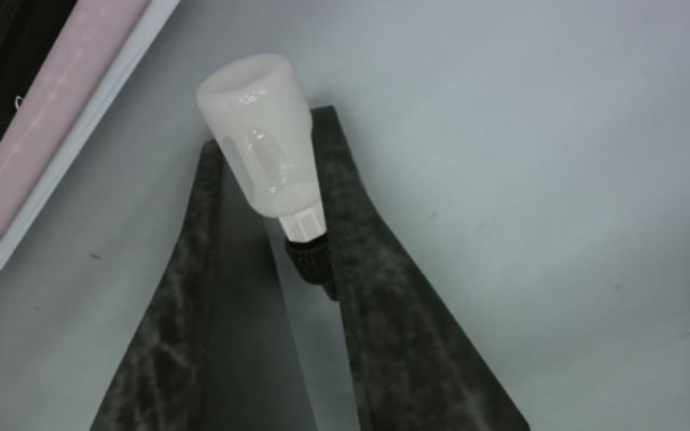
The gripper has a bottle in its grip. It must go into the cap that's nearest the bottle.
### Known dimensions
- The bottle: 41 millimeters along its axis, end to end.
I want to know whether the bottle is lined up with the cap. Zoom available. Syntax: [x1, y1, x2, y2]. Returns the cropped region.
[230, 70, 500, 340]
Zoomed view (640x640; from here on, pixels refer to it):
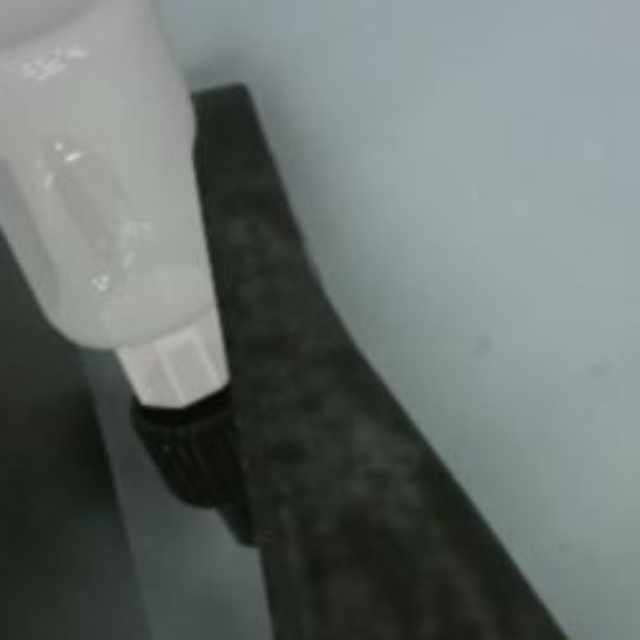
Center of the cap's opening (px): (193, 385)
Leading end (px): (185, 368)
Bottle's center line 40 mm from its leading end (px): (28, 19)
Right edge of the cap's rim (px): (249, 358)
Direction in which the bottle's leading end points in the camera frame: [0.29, 0.75, 0.59]
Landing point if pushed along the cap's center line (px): (207, 415)

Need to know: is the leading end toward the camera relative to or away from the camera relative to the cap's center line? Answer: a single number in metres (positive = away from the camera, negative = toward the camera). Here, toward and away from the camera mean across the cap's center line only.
-0.006

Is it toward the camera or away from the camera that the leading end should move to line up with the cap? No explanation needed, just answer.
Away

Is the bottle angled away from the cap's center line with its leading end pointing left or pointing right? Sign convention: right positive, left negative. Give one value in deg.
-0.8

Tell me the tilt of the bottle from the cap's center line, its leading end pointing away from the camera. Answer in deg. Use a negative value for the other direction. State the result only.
2.7

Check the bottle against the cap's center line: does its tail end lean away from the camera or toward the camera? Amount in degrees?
Toward, 2.7 degrees
